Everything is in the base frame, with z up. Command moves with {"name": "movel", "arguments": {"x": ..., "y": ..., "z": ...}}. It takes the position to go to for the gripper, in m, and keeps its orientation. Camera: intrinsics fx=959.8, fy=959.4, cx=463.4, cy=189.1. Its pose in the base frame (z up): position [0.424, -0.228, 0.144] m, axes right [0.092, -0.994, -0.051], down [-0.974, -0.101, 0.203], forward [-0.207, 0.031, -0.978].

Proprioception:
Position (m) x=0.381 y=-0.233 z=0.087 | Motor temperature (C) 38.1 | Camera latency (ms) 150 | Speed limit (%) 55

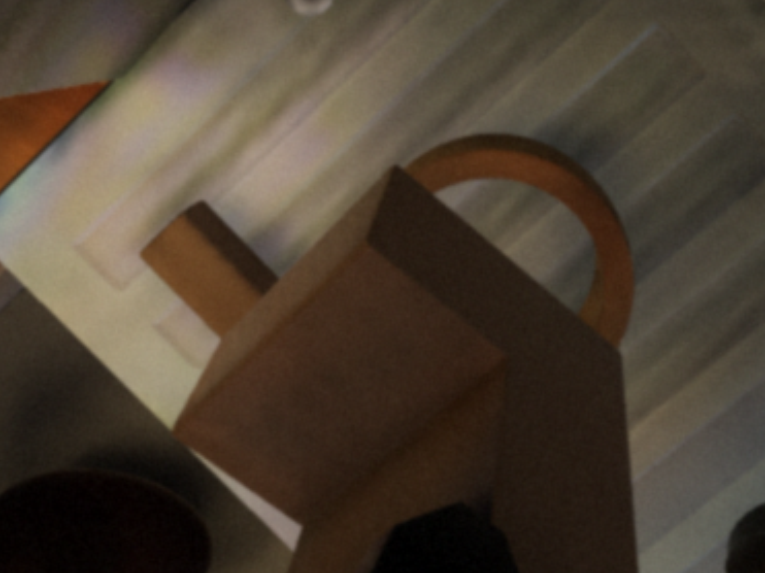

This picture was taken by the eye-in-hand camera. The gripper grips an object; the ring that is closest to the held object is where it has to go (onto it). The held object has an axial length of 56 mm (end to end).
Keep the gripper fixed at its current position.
{"name": "movel", "arguments": {"x": 0.381, "y": -0.233, "z": 0.087}}
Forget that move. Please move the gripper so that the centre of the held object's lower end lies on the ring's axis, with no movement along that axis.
{"name": "movel", "arguments": {"x": 0.375, "y": -0.240, "z": 0.087}}
